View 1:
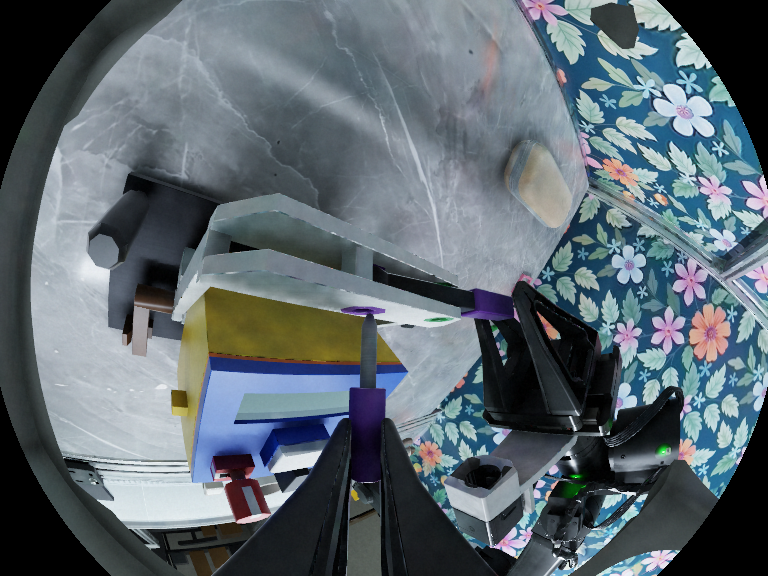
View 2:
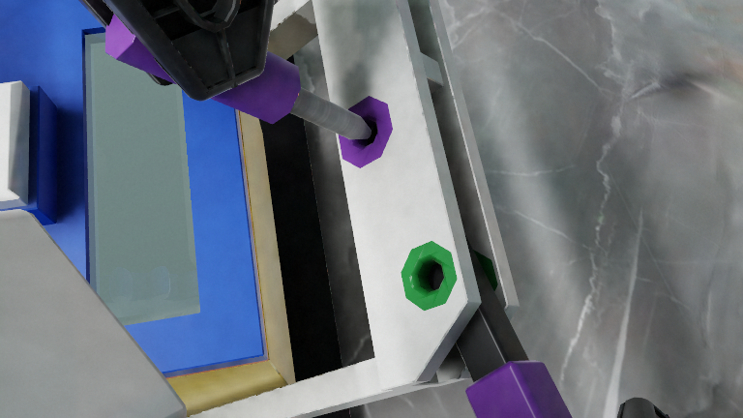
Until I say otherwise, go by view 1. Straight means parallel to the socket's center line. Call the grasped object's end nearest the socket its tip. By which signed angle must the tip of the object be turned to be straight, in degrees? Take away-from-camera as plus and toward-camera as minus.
-3°
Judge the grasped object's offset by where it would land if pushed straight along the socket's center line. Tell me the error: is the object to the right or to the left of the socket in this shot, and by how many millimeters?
To the right, 2.6 millimeters
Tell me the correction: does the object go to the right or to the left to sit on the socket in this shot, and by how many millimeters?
To the left, 2.6 millimeters
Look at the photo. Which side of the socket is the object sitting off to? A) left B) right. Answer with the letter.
B
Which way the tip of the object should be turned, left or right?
It should be turned to the left.
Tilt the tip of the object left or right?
Left
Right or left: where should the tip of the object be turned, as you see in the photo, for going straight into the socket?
left
